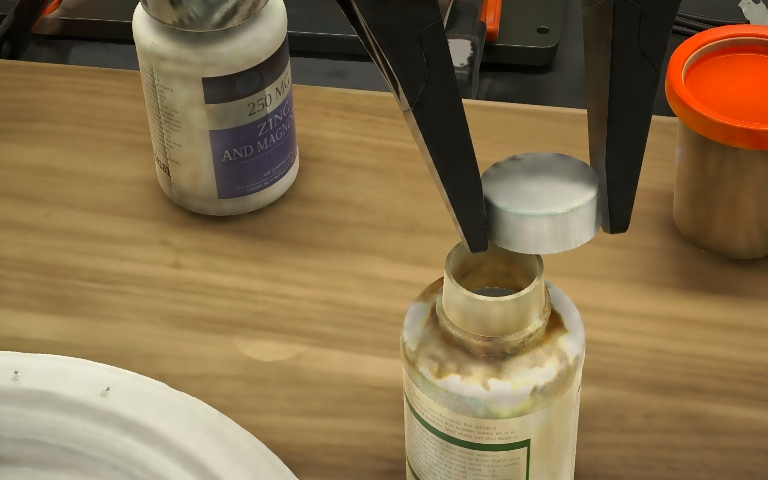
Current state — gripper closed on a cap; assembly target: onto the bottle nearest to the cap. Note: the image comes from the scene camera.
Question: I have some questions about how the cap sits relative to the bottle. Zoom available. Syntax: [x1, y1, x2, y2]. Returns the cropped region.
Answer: [410, 140, 680, 410]
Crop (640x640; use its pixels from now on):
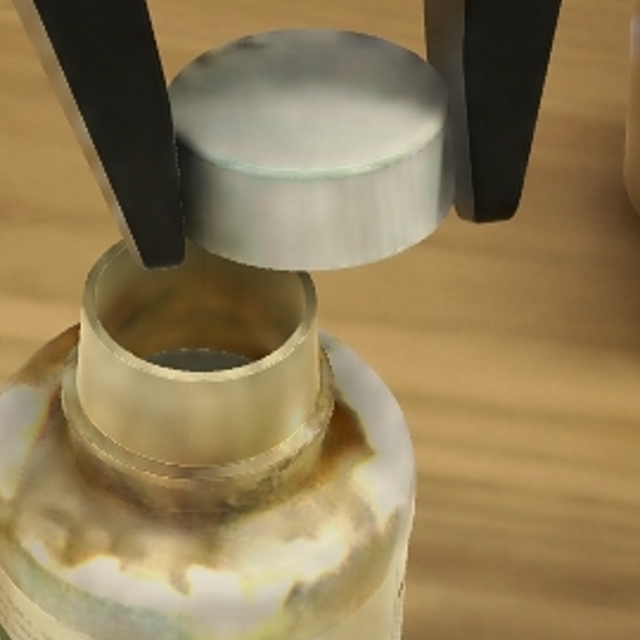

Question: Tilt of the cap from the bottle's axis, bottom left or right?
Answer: right

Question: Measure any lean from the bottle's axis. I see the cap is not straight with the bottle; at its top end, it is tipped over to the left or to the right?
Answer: It is tipped to the left.

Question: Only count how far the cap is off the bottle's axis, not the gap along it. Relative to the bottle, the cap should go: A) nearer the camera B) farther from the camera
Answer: A

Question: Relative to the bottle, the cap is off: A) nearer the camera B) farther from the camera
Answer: B

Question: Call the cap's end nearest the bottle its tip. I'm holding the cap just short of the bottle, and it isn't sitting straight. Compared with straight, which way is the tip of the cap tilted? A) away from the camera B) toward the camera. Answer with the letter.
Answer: B

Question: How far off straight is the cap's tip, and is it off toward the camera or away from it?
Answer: 9°, toward the camera

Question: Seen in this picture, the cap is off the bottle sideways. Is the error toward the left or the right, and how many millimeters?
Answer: Toward the right, 9.7 mm

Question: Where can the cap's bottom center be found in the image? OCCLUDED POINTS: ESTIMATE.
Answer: (308, 194)

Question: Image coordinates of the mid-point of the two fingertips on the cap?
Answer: (341, 240)

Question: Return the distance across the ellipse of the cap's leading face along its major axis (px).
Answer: 292 px

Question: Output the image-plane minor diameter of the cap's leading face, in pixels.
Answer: 158 px

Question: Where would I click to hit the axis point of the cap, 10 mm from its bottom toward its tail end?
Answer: (306, 103)

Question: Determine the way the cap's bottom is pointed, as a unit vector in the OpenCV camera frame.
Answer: [0.07, 0.83, 0.55]

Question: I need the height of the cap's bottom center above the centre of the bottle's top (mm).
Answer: 3.7 mm

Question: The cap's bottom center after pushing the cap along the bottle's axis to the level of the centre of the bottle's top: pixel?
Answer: (306, 223)

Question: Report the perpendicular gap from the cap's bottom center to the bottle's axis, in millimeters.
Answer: 14.4 mm
